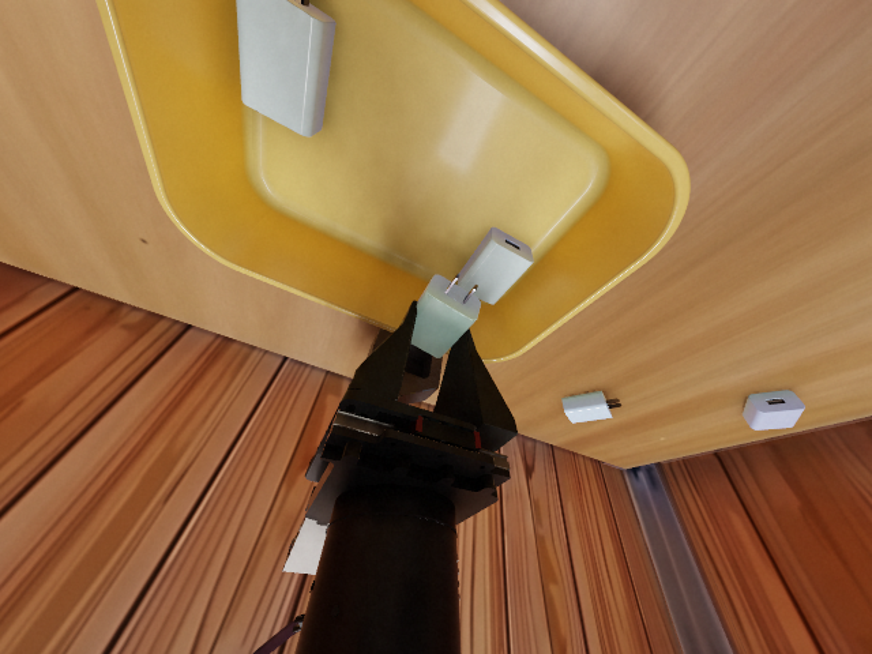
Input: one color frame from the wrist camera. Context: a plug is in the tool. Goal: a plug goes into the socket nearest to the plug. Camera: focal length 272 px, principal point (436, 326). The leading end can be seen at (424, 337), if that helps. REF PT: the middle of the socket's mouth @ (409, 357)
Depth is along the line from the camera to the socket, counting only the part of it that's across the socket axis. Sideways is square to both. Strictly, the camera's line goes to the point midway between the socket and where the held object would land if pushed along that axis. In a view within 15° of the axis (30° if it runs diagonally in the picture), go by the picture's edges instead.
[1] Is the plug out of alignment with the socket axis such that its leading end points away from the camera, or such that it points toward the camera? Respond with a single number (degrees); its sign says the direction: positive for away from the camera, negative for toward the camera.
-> 0
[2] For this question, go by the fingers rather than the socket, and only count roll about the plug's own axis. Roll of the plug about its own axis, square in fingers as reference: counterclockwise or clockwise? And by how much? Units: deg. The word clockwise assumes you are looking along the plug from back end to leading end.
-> clockwise, 11°
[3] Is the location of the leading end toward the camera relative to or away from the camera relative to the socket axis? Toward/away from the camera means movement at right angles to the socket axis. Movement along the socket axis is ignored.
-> toward
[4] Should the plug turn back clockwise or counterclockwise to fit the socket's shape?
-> counterclockwise
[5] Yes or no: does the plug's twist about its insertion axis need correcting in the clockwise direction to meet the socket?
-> No
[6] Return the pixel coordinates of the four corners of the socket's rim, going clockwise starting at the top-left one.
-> (390, 335), (433, 352), (428, 380), (381, 363)
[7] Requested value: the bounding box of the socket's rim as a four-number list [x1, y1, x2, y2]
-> [381, 335, 433, 380]
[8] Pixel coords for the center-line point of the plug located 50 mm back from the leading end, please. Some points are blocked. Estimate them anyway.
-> (457, 294)
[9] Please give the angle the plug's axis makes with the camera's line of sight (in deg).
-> 42°
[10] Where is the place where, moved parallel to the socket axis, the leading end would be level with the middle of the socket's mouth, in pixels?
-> (406, 361)
